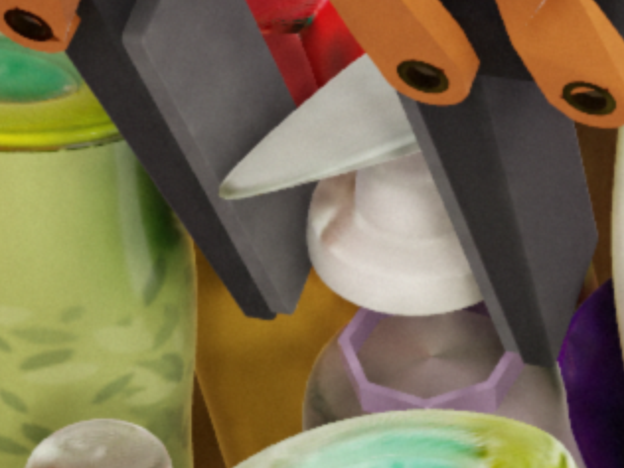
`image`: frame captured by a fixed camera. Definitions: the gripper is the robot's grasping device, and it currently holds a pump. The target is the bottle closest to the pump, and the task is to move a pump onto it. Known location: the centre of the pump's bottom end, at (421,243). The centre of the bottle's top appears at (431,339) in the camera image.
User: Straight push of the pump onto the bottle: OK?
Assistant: No. Tilt the pump's top 2° towards the camera, pivoting on its bottom. Move the pump 1.7 mm towards the camera. Then guide it straight on.
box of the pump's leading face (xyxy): [308, 169, 534, 320]
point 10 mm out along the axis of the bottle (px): (425,288)
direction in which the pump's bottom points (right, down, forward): [0.07, 0.67, 0.74]
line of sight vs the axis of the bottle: 45°
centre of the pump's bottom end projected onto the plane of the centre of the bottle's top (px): (431,330)
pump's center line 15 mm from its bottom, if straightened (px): (411,160)
